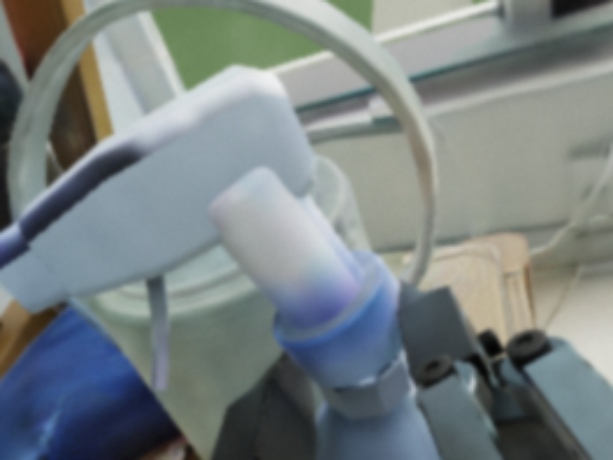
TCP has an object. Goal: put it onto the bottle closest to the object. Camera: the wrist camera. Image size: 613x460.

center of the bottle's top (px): (357, 355)
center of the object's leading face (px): (357, 337)
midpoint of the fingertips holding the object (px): (352, 315)
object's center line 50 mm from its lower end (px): (236, 185)
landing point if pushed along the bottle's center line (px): (369, 368)
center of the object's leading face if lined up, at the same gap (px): (345, 324)
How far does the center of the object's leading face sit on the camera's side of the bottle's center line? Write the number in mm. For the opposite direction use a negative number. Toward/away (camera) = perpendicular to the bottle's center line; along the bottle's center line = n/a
+7
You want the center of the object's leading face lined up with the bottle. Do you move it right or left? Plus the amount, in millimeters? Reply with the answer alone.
left, 2 mm
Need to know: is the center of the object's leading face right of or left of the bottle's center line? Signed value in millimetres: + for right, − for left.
+2
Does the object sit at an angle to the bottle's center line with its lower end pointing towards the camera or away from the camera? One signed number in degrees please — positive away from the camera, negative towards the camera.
-5.2
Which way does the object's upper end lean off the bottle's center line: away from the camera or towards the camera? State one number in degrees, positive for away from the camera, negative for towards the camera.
+5.2
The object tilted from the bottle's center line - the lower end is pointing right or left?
right
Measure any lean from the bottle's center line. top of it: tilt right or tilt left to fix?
right
